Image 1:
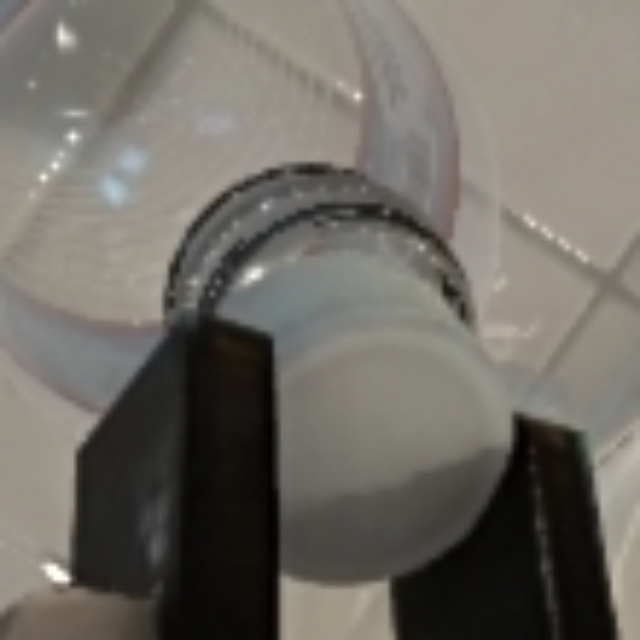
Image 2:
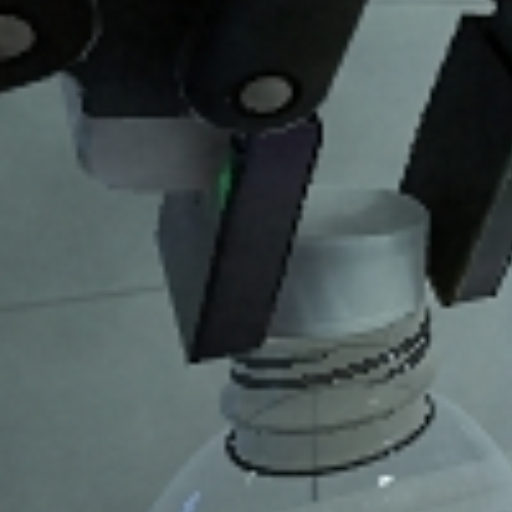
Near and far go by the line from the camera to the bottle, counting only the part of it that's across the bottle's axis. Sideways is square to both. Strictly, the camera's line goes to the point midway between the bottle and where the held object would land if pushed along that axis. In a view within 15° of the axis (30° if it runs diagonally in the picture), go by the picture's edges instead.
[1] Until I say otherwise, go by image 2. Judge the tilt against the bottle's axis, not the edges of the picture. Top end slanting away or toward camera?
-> toward

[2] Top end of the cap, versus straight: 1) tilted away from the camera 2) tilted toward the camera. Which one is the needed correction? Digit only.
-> 1

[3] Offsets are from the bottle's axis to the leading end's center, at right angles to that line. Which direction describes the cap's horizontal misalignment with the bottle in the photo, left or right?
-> Left

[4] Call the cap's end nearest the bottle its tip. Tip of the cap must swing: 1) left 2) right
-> 2

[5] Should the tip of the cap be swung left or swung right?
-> It should be swung right.

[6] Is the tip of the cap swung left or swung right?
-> It's swung left.

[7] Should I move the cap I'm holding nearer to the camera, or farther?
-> I should move it farther.

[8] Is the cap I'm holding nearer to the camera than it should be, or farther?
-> It's nearer than it should be.
